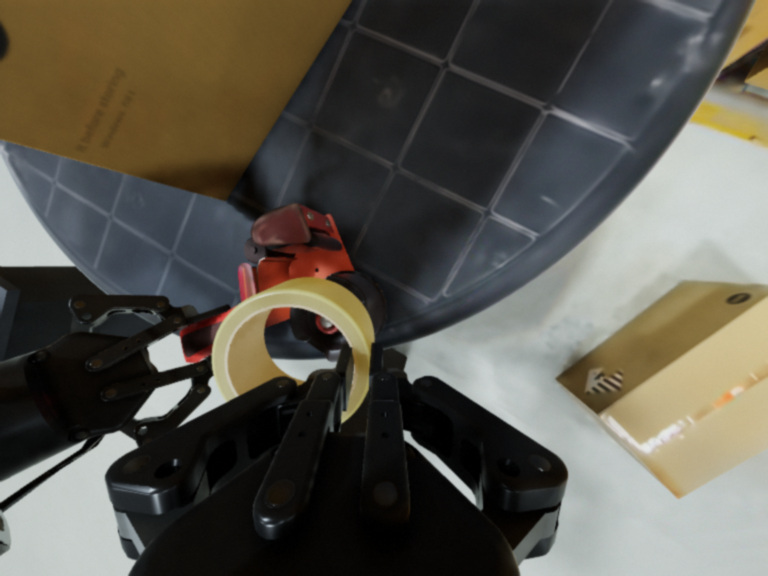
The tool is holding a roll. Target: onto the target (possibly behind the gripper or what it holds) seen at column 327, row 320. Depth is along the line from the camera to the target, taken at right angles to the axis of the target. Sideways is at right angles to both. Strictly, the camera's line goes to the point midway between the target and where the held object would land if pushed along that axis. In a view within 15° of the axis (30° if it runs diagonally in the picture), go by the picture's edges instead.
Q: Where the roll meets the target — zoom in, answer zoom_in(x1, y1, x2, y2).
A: zoom_in(240, 230, 440, 430)
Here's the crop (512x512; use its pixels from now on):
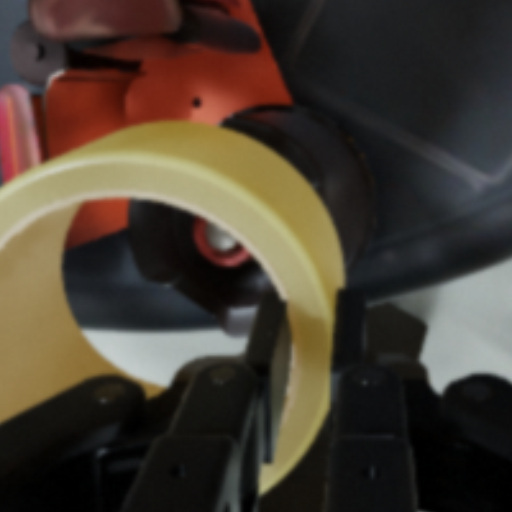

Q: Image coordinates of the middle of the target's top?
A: [225, 232]

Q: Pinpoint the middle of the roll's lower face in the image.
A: [186, 276]

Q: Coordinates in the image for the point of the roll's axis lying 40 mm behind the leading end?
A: [144, 336]

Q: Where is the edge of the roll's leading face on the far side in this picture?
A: [57, 352]

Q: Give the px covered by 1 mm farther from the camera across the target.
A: 2.9

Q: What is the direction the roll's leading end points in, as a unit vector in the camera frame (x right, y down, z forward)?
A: [-0.01, -0.19, 0.98]

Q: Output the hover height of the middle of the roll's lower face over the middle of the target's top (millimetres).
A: 10.3 mm

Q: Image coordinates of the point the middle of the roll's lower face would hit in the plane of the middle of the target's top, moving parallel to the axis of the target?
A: [200, 267]

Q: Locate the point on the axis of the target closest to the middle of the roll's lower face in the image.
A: [211, 239]

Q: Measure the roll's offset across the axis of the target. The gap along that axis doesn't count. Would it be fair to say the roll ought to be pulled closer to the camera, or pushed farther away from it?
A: pulled

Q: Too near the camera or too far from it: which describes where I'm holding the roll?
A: Too far from it.

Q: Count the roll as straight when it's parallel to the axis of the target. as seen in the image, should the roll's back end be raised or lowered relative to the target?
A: it should be raised.

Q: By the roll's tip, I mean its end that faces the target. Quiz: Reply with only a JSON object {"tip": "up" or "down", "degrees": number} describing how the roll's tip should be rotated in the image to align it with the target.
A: {"tip": "down", "degrees": 11}

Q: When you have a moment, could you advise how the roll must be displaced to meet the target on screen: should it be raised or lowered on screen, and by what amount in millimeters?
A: Raised, 6.2 mm

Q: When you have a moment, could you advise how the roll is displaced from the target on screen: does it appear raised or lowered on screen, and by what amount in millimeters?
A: Lowered, 6.2 mm

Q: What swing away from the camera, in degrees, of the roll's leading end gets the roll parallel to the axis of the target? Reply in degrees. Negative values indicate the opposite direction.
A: -7
